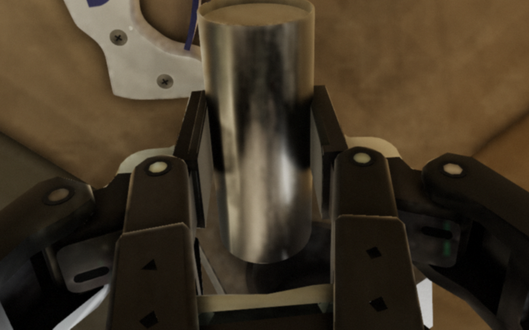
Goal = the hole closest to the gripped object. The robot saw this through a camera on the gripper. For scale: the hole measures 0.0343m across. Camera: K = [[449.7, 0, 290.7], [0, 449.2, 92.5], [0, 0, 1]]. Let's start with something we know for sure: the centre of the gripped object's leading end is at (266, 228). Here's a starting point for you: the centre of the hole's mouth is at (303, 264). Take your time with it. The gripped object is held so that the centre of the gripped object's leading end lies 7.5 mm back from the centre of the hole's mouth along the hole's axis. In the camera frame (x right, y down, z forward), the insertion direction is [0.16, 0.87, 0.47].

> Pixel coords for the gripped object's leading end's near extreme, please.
(273, 263)

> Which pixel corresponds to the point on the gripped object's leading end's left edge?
(220, 235)

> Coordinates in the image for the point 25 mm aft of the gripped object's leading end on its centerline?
(263, 168)

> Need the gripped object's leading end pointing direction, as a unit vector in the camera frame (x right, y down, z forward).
[0.01, 0.89, 0.45]

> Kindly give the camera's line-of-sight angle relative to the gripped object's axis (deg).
47

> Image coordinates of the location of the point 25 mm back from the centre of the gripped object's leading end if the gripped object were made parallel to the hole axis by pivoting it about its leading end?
(251, 171)

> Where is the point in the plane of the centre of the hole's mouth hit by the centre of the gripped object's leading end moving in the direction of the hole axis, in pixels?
(270, 243)

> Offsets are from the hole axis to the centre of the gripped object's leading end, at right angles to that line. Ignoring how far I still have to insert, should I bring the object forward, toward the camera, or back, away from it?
I should bring it forward.

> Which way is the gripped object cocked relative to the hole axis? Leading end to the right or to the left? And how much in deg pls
9 deg left

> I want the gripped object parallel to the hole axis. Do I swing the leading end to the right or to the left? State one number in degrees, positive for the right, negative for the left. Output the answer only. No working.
9
